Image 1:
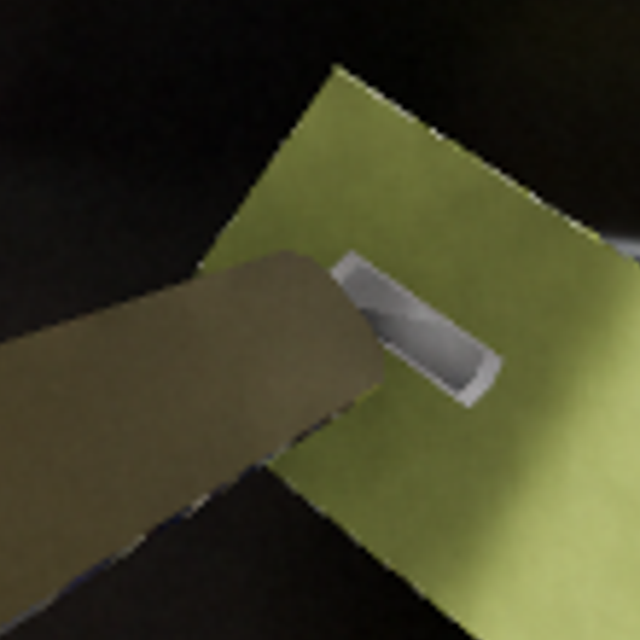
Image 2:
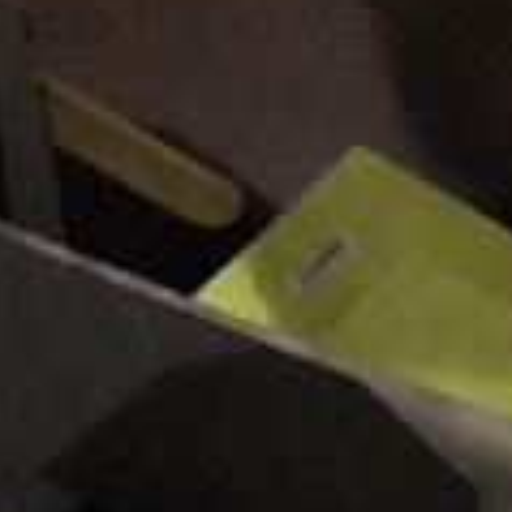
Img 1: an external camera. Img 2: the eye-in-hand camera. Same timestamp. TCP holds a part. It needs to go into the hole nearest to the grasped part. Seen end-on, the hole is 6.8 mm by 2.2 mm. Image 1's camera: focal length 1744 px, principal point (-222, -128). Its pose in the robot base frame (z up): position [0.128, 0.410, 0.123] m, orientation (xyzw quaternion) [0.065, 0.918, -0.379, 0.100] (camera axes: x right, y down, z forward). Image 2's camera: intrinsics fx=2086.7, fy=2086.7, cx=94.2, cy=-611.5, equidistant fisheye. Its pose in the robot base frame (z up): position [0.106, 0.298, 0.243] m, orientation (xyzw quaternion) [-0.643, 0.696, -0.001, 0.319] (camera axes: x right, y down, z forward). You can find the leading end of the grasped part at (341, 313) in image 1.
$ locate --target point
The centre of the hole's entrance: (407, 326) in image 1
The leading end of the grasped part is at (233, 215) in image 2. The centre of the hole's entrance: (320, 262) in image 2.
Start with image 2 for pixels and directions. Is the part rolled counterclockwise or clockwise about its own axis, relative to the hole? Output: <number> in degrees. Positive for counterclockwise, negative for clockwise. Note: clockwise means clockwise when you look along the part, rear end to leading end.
-19

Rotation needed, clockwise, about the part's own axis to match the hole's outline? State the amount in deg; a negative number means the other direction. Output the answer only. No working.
-19

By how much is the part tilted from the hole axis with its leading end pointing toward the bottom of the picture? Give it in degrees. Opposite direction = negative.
1

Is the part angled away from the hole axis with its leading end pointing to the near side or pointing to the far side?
near side

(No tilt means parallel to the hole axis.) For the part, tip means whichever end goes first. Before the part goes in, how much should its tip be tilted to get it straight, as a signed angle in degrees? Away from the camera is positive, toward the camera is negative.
+10°

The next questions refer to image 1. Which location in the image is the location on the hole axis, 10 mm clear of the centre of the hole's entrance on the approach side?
(357, 317)

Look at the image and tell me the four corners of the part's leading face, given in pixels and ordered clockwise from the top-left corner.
(286, 267), (313, 248), (398, 360), (369, 380)

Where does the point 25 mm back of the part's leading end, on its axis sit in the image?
(78, 438)

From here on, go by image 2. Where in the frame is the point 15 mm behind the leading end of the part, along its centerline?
(107, 142)

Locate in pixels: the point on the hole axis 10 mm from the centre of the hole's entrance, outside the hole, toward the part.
(250, 225)

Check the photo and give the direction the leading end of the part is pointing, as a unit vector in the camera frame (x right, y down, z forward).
[0.78, 0.59, 0.21]

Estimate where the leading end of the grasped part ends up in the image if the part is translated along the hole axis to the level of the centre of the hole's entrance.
(320, 261)

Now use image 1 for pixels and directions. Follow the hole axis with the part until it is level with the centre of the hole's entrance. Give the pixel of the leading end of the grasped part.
(406, 325)

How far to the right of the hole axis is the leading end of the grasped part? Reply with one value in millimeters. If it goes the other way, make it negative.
-0.1

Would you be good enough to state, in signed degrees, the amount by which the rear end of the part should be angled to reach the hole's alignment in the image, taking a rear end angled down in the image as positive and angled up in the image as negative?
-10°

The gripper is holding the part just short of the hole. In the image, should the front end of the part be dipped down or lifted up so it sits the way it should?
down
